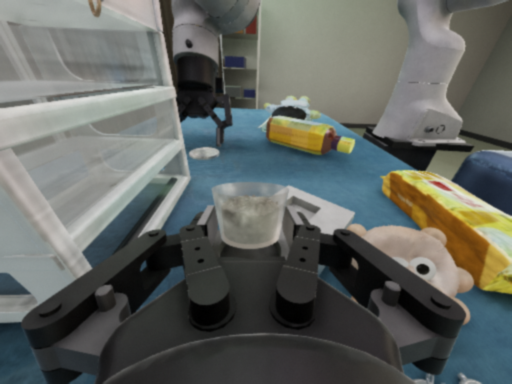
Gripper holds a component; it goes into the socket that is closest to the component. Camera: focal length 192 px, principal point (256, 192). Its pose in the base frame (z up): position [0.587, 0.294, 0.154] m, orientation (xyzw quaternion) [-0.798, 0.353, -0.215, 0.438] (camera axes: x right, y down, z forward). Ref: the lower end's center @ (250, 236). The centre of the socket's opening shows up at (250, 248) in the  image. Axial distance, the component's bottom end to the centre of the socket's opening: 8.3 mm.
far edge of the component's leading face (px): (250, 225)
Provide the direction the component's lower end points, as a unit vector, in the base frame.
[-0.24, -0.24, -0.94]
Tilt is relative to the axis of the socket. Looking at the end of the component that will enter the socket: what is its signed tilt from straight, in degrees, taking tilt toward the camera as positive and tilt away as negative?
19.7°
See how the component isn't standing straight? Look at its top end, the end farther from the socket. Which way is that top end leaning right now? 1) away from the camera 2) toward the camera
1
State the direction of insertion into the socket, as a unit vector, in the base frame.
[0.00, 0.00, -1.00]
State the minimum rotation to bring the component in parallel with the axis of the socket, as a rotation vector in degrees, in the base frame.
[14, -14, 0]
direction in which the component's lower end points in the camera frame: [-0.01, 0.98, 0.21]
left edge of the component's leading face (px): (221, 235)
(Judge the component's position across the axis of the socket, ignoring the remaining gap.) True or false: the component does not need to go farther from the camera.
True
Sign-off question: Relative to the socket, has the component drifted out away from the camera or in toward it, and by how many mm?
Out away from the camera, 6.2 mm
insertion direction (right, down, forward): [-0.03, 0.85, 0.52]
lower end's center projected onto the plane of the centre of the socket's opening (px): (250, 243)
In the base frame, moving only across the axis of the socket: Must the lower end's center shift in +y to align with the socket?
no
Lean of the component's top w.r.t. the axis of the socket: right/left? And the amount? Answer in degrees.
1.1 deg left
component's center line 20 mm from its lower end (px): (250, 212)
